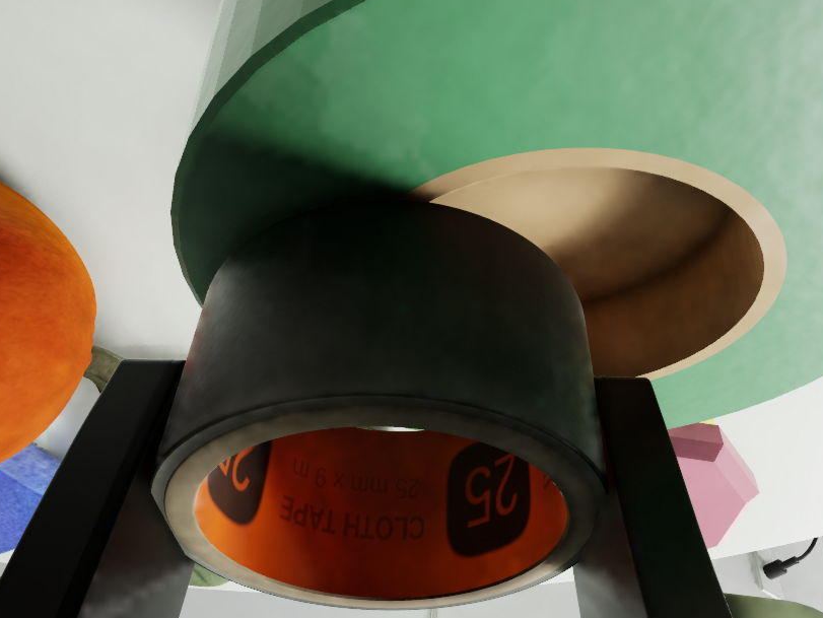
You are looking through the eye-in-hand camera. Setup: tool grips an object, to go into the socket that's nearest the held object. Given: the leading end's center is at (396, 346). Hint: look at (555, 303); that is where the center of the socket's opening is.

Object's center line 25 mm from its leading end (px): (386, 527)
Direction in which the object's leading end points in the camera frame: [0.00, -0.78, 0.62]
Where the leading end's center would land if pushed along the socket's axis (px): (398, 317)
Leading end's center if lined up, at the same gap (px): (557, 333)
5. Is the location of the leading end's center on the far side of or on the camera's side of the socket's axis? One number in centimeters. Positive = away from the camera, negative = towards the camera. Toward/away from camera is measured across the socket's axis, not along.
0.3
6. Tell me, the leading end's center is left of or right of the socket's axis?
Left
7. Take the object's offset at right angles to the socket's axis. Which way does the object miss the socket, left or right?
left
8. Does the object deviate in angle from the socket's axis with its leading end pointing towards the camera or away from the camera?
Away
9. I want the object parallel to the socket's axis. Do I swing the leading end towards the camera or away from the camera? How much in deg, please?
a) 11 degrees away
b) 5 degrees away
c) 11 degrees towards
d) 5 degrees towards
c
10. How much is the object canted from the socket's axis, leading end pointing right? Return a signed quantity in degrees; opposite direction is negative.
-2
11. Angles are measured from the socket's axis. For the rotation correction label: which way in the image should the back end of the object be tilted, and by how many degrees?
Left, 2°
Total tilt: 11 degrees
